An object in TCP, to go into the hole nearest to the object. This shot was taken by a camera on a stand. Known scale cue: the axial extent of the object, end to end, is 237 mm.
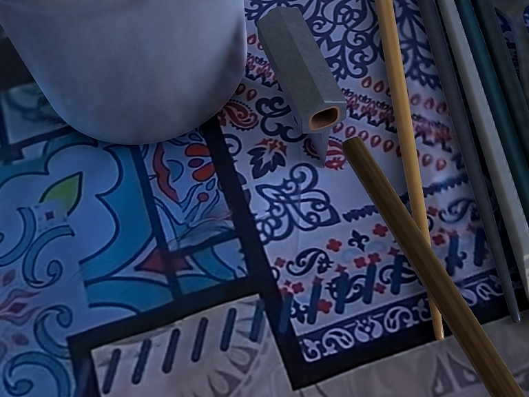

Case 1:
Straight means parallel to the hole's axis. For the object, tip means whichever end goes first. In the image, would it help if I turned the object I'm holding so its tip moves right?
Yes
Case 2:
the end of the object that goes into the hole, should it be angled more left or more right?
right
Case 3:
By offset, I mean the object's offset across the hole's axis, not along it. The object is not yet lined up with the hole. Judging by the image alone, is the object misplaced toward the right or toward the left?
Toward the right
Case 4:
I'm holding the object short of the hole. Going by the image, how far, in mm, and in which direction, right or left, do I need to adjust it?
4 mm, left
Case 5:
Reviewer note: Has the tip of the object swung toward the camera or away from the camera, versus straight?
The tip has swung 10° away from the camera.
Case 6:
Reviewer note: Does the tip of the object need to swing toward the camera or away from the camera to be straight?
The tip needs to swing 10° toward the camera.
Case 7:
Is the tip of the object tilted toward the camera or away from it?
away
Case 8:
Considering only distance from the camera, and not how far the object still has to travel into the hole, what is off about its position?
It is too close to the camera
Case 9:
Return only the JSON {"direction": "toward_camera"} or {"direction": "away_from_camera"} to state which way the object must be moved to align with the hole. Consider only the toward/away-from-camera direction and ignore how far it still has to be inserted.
{"direction": "away_from_camera"}
